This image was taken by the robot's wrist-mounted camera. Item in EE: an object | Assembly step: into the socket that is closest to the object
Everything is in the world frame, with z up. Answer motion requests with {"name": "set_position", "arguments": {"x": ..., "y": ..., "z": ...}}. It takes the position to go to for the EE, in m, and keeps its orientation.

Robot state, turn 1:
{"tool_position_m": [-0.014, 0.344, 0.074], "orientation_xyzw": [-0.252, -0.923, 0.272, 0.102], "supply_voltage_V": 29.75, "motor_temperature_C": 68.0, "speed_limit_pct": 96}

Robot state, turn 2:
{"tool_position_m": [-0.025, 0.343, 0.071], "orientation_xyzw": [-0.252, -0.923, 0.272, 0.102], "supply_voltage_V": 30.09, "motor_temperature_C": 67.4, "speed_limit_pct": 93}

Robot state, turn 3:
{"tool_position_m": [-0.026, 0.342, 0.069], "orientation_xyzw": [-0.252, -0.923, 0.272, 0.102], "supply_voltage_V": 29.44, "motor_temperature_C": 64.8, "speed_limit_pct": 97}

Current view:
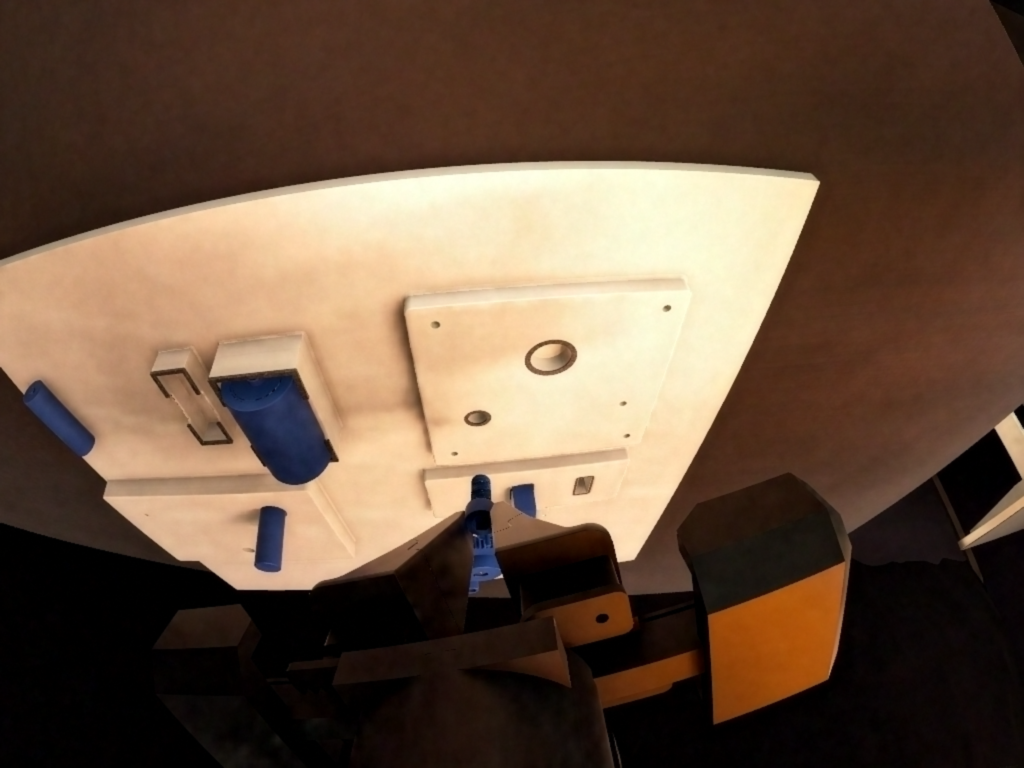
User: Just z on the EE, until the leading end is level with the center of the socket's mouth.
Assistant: {"name": "set_position", "arguments": {"x": -0.026, "y": 0.342, "z": 0.035}}
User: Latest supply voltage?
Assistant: 29.44 V
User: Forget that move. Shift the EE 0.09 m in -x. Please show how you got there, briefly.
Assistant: Now at [-0.026, 0.342, 0.069]
Move by [-0.090, 0.000, 0.000]
x: -0.026 - 0.090 = -0.116
y: 0.342 + 0.000 = 0.342
z: 0.069 + 0.000 = 0.069
Answer: {"name": "set_position", "arguments": {"x": -0.116, "y": 0.342, "z": 0.069}}
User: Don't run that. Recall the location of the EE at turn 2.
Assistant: [-0.025, 0.343, 0.071]
